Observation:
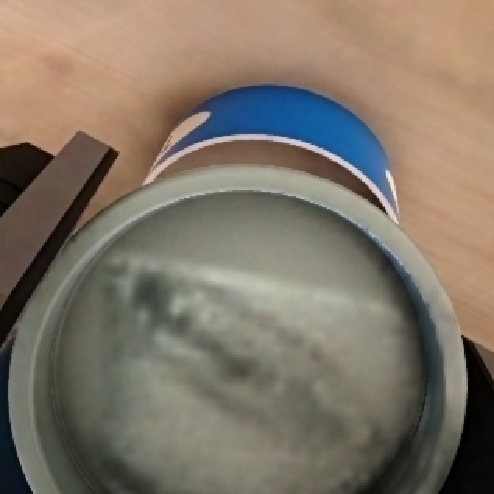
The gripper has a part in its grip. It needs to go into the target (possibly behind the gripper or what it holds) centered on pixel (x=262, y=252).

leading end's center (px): (241, 363)
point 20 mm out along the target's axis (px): (249, 326)
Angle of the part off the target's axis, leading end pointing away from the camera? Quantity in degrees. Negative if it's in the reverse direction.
25
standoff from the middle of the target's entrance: 34.8 mm
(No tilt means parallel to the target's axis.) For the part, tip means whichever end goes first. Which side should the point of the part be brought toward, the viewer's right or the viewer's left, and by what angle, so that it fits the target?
The viewer's right, 6°
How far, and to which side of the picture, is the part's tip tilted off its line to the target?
6° to the left
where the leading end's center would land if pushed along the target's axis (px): (268, 219)
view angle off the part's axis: 30°
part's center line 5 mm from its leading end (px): (241, 381)
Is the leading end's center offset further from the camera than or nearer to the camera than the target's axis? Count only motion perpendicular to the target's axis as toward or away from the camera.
nearer
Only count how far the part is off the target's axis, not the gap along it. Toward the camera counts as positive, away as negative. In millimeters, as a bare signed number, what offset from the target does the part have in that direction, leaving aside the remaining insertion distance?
9.6
